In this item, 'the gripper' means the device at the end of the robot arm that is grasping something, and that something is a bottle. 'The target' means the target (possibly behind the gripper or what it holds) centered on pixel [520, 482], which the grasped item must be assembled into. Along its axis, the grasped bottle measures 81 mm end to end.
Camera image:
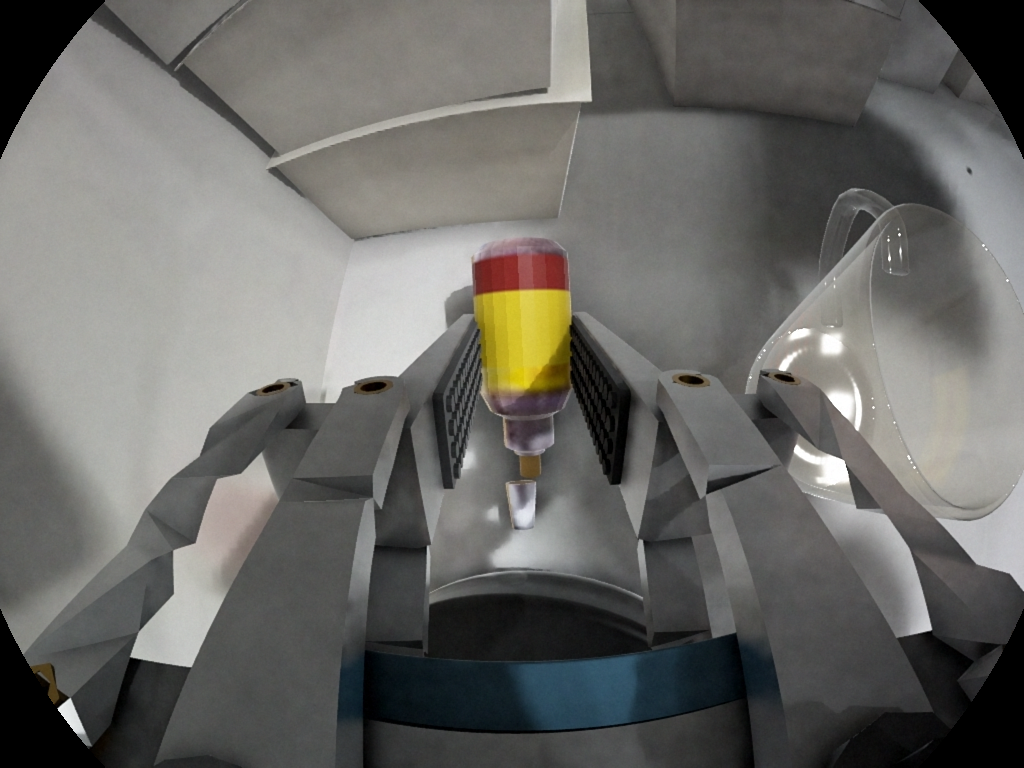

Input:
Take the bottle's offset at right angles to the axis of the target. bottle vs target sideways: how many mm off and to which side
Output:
3.7 mm, right
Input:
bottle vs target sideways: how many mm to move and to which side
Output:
3.7 mm, left
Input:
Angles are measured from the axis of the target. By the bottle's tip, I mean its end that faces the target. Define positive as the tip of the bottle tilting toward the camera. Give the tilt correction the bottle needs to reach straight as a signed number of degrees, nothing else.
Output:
16
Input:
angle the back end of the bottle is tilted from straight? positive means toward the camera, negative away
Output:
+16°
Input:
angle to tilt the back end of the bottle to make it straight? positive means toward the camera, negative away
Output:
-16°
